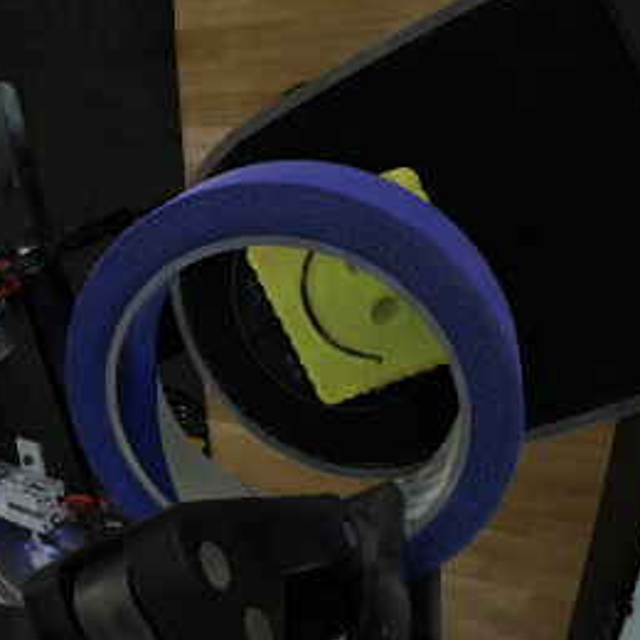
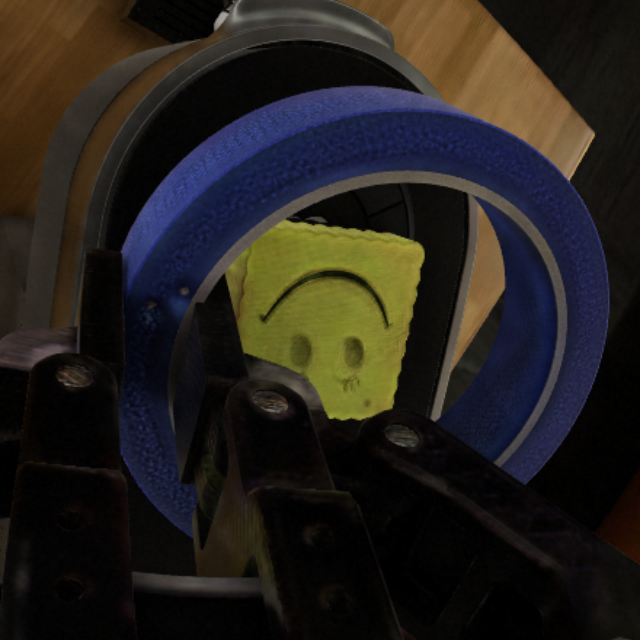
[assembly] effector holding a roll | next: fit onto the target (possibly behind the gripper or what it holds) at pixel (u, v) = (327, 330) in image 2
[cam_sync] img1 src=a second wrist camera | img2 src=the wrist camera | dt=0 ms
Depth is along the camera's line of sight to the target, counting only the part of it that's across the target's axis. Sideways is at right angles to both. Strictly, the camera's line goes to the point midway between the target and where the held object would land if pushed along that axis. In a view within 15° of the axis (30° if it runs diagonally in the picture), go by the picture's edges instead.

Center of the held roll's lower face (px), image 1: (303, 372)
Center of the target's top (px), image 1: (355, 296)
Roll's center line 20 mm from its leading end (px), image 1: (284, 410)
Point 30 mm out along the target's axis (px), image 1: (304, 331)
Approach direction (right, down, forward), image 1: [0.43, -0.43, 0.80]
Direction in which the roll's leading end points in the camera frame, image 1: [0.20, -0.50, 0.84]
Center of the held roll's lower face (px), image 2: (346, 322)
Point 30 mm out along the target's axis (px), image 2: (388, 369)
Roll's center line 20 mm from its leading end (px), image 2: (375, 366)
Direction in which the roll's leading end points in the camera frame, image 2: [-0.17, -0.26, 0.95]
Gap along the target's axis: 24 mm
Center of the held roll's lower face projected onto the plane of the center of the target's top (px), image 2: (299, 294)
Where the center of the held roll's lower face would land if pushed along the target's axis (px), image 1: (344, 340)
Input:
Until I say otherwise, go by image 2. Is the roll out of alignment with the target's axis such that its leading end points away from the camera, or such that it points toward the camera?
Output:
Away
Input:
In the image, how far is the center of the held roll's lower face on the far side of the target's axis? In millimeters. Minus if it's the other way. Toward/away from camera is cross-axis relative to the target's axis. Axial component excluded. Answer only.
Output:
-12
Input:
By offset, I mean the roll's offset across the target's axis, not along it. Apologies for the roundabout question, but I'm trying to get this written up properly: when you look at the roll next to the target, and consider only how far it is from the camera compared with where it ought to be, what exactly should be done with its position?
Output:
Move it farther from the camera
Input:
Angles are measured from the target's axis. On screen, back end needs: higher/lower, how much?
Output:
Higher, 13.7°
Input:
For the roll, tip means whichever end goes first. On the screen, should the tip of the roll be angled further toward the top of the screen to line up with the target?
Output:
No
